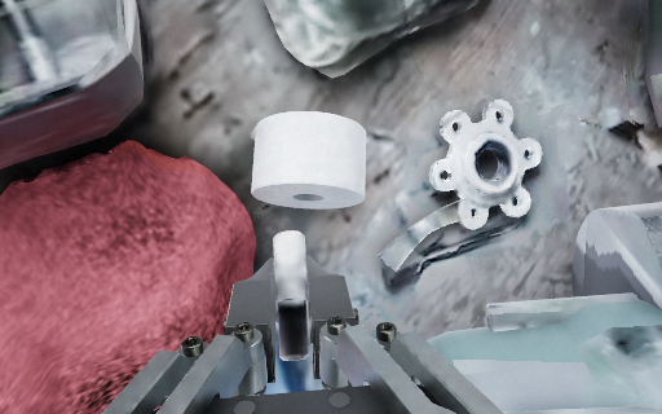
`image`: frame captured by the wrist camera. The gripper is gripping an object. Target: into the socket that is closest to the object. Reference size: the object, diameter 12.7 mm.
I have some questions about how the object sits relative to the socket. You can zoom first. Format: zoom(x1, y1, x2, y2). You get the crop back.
zoom(200, 140, 440, 380)
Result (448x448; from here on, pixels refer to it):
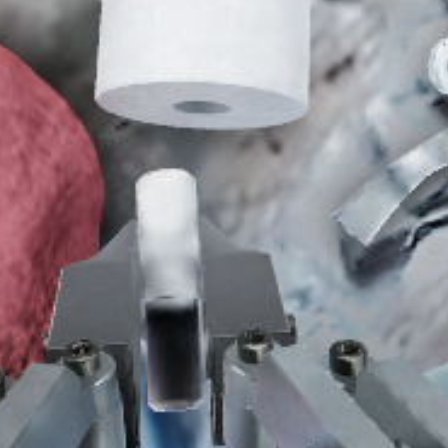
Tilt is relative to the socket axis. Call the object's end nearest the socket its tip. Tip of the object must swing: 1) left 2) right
2
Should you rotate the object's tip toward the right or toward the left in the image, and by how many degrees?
Toward the right, 6°
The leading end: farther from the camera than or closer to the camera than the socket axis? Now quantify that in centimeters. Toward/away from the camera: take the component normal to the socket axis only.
Unclear from this view: probably between 0.9 cm closer and 0.2 cm farther. I'd look again from closer, or from another side.
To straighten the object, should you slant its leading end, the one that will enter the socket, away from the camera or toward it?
toward
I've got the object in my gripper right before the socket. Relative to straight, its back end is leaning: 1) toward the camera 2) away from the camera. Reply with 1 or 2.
1
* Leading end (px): (166, 175)
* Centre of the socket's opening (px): (202, 107)
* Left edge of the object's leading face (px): (136, 177)
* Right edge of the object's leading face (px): (195, 174)
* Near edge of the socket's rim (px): (202, 100)
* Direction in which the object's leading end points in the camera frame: [-0.07, -0.94, 0.33]
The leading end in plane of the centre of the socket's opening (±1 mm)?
No
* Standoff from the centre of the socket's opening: 1.6 cm
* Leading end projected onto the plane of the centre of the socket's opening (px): (170, 102)
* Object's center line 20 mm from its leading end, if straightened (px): (161, 268)
